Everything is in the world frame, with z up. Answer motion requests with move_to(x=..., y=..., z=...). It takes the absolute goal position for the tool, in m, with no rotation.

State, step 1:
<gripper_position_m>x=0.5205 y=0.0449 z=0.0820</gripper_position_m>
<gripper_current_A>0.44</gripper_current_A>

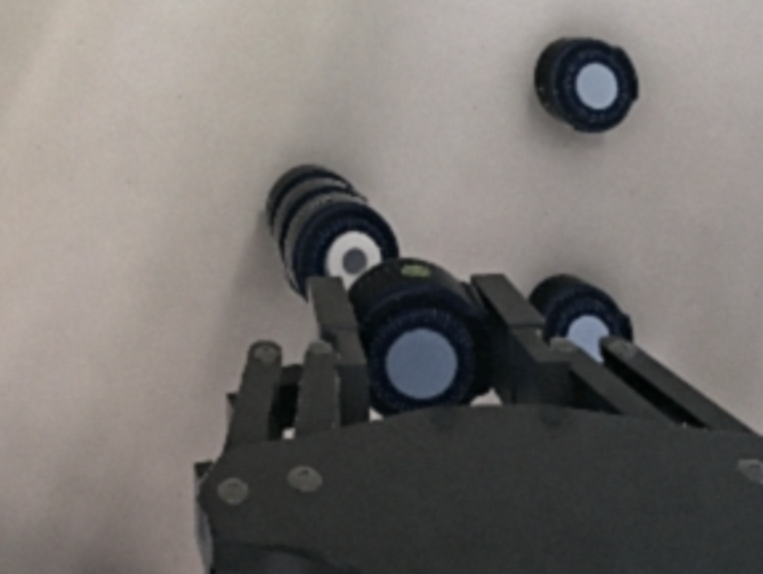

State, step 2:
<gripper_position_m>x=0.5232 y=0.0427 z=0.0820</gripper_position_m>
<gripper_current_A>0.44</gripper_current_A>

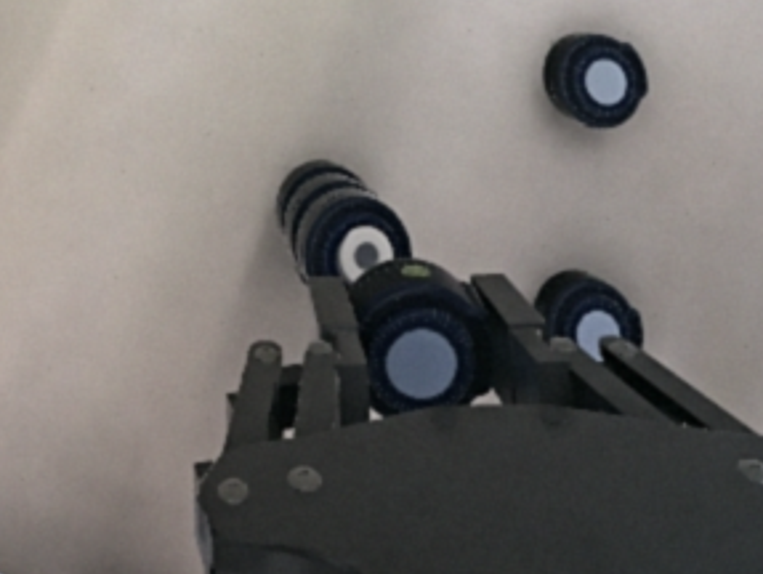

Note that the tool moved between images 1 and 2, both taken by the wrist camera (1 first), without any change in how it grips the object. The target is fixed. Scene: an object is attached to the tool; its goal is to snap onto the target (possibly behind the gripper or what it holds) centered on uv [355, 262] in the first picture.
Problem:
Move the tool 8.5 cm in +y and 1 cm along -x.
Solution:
move_to(x=0.5132, y=0.1277, z=0.0820)
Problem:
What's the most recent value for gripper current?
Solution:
0.44 A
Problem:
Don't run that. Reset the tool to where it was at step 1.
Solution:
move_to(x=0.5205, y=0.0449, z=0.0820)
